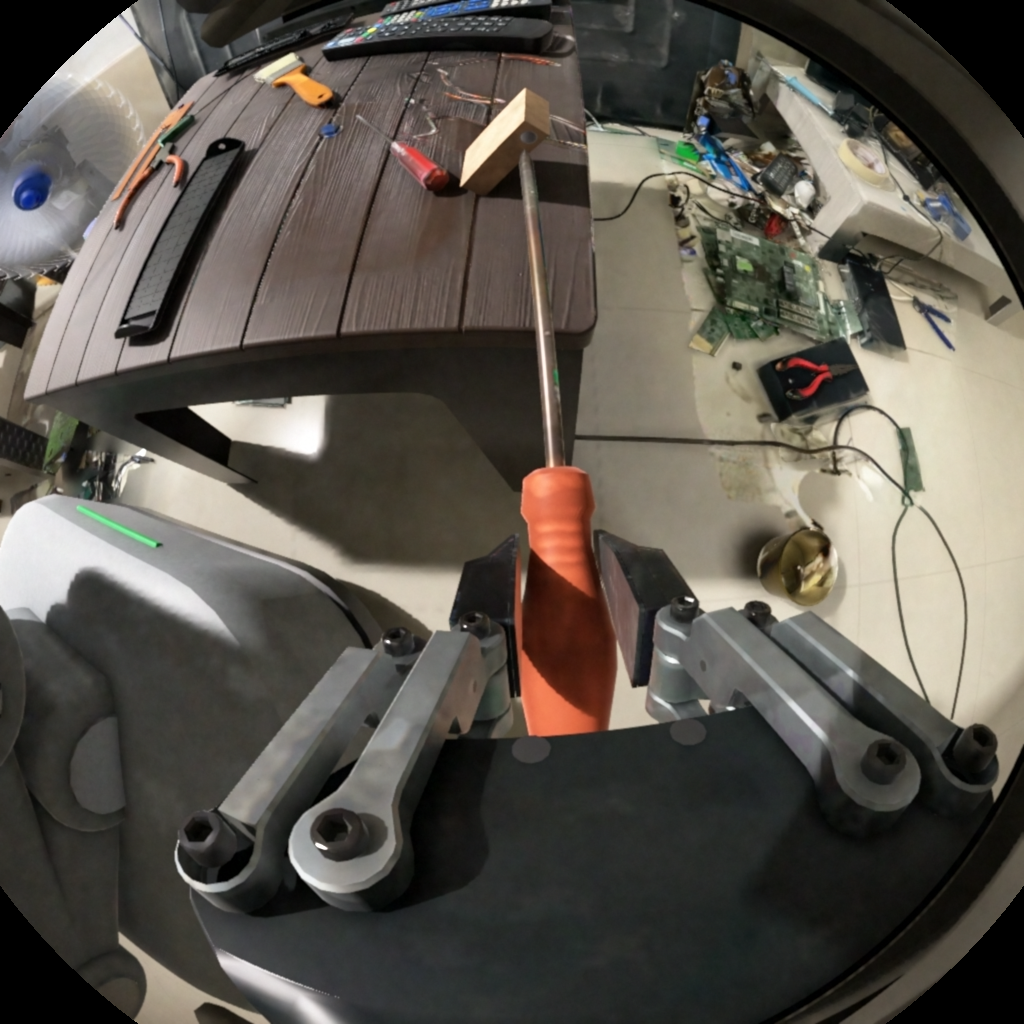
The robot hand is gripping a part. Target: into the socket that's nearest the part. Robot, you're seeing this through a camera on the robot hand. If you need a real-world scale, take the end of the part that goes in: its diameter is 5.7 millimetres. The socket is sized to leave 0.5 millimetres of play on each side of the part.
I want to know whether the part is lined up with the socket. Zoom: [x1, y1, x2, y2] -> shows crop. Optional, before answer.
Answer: [460, 110, 560, 210]
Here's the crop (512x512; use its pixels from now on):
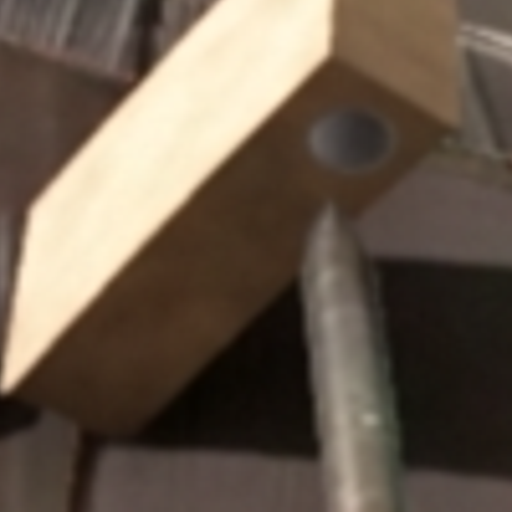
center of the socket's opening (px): (350, 139)
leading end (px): (330, 203)
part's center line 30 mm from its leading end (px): (359, 430)
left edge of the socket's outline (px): (310, 138)
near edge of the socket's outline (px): (352, 110)
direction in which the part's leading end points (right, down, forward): [-0.06, -1.00, 0.07]
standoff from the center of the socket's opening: 9.8 mm
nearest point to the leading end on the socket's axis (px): (348, 199)
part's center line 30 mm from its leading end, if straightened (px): (321, 419)
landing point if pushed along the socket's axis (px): (332, 143)
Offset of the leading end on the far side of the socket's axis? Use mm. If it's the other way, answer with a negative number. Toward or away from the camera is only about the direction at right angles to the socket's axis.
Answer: 0.6
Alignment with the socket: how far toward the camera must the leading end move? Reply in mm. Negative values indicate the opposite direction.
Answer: 0.6
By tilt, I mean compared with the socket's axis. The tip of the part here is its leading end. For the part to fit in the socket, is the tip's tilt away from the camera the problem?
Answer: No
